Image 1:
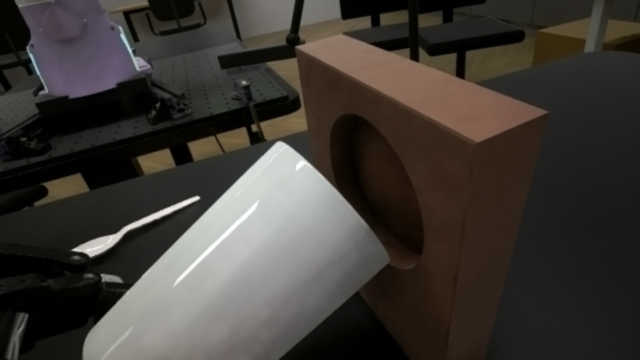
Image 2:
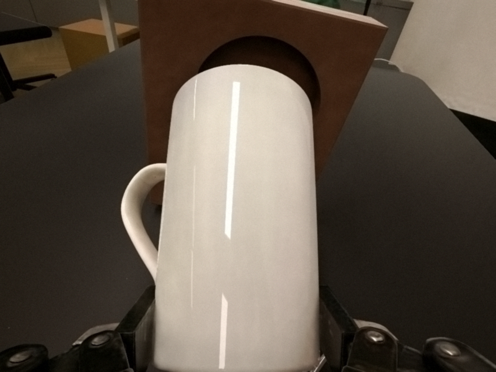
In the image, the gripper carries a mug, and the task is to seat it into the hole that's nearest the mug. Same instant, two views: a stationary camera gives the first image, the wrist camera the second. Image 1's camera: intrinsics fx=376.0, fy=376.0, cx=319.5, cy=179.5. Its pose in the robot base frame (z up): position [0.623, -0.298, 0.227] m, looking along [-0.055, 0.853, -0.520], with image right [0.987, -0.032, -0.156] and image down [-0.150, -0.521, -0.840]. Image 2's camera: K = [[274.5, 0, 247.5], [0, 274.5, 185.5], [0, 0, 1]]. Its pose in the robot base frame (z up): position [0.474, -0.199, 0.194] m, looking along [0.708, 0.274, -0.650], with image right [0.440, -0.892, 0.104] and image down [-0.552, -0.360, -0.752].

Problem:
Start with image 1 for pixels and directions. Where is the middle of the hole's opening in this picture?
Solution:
(369, 192)
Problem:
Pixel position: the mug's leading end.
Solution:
(332, 200)
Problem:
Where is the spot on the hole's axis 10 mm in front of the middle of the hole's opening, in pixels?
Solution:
(353, 199)
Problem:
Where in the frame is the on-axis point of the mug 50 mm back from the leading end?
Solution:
(262, 267)
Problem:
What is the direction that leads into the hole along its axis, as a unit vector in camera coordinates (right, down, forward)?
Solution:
[0.88, -0.36, 0.31]
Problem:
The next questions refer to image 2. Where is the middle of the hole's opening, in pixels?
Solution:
(255, 106)
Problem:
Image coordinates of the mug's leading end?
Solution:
(242, 120)
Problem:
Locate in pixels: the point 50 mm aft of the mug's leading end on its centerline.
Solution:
(240, 192)
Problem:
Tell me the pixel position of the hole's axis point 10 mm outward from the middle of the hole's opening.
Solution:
(255, 113)
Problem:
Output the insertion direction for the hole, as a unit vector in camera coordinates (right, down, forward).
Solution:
[0.02, -0.65, 0.76]
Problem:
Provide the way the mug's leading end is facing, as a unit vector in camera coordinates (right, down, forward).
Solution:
[0.01, -0.90, 0.45]
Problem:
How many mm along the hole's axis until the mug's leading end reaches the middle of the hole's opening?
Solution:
18 mm
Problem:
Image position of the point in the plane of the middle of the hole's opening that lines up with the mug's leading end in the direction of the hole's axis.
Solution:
(243, 107)
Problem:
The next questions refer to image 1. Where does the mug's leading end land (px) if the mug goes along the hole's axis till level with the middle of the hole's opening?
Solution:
(361, 188)
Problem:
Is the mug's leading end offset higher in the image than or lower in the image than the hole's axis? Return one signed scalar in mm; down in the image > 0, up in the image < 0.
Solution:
-4
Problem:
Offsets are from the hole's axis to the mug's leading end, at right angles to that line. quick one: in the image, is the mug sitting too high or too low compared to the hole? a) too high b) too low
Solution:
a
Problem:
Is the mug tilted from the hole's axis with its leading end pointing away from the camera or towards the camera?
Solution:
Towards
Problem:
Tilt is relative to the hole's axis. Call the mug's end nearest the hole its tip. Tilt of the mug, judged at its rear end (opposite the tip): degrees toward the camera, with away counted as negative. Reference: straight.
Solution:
-11.9°
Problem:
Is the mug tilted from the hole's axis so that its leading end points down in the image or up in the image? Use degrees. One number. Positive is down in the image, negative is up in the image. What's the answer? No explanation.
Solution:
-19.7
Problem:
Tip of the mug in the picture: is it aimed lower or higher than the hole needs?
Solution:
higher
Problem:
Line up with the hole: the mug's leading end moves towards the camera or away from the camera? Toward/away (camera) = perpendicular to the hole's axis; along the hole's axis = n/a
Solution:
Towards
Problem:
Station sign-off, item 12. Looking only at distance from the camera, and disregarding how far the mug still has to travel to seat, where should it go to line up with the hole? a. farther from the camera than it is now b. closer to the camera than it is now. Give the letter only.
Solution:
b
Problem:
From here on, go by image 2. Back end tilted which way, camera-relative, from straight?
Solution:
Away from the camera.
